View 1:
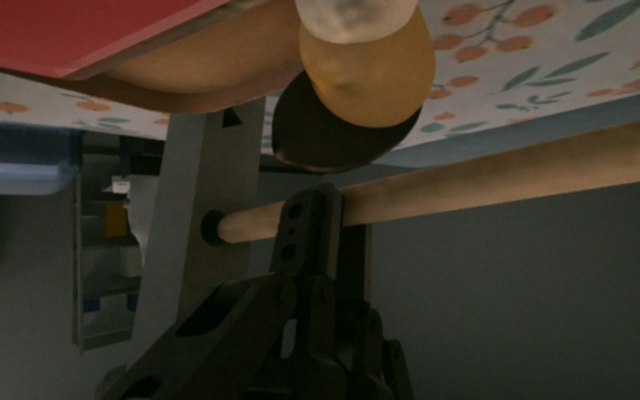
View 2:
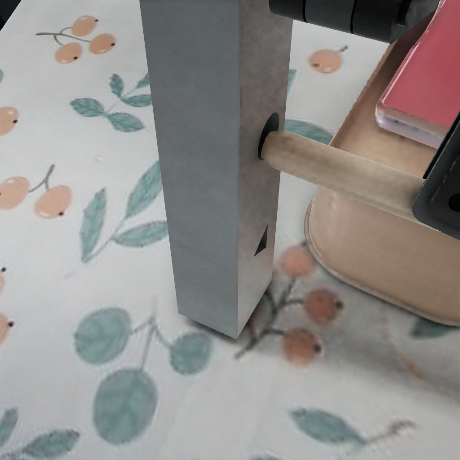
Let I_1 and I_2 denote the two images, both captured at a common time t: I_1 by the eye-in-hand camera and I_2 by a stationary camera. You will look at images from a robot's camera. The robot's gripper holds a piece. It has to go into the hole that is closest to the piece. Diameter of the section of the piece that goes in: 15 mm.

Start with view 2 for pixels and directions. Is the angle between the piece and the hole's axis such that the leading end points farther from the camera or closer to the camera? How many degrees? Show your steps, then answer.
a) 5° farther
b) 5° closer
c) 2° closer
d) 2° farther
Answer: If it were straight, the piece would be seen about 72° from end-on
It's seen about 77° from end-on
Its back end leans 77 - 72 = 5° farther from the camera, so its leading end points closer to the camera
Final answer: b
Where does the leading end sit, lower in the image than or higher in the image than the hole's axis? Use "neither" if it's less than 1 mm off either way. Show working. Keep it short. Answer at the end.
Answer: Leading end at (266, 144), hole at (268, 136)
Gap along the axis ≈ 1.2 mm
Pushed straight in, it lands at (263, 143)
Its miss has a component of 8.1 px down in the image
Scale that way ≈ 2.71 px/mm
Offset = 8.1 / 2.71 = 3.0 mm
Final answer: Lower
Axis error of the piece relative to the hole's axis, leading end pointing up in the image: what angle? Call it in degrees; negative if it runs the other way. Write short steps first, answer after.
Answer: Leading end at (266, 144)
50 mm back along its center line: (396, 191)
If it were straight, that would be at (398, 187)
The difference has a component of 4.9 px down in the image
At about 2.91 px/mm, that's 4.9 / 2.91 = 1.7 mm
Its back end leans asin(1.7 / 50) = 2° that way, so its leading end points up in the image
Final answer: +2
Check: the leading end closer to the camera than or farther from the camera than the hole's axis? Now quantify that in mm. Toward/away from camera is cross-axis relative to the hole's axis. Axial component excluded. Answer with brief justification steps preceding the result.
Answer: View 2: leading end at (266, 144), hole at (268, 136)
View 1: leading end at (225, 229), hole at (216, 228)
Let g be the gap along the axis, d the offset away from view 2's camera, and s the offset downward in view 2
s ≈ 3.0 mm
In view 2 it looks 0.1 mm out along the axis: 0.95 g + 0.3 d = 0.1
In view 1 it looks 1.2 mm across the axis (down is positive): -0.81 d - 0.58 s = 1.2
Solving: g = 1.3 mm, d = -3.6 mm
Final answer: Closer, 3.6 mm
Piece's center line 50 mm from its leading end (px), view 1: (299, 215)
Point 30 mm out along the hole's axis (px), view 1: (259, 225)
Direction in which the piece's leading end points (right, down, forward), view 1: [-0.80, 0.18, 0.58]
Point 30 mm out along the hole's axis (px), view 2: (344, 160)
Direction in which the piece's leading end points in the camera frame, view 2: [-0.90, -0.37, 0.23]
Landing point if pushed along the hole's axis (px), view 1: (223, 230)
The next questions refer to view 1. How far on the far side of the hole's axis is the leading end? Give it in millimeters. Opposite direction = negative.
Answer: +4.5
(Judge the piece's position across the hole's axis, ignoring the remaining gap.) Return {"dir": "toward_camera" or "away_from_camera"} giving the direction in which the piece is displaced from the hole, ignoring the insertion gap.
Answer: {"dir": "away_from_camera"}
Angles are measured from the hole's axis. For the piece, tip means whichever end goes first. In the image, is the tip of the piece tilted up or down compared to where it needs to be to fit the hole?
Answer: down
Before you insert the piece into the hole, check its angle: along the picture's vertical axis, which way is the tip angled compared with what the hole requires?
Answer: Down
